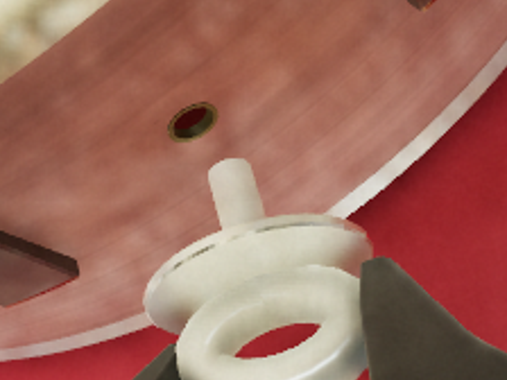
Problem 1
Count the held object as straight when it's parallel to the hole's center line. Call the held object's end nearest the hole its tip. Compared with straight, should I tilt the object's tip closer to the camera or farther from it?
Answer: Closer to the camera.
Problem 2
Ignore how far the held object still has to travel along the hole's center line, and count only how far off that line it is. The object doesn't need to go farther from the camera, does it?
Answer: Yes, it does.
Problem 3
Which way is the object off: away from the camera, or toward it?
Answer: toward
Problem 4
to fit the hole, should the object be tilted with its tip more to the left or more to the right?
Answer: left
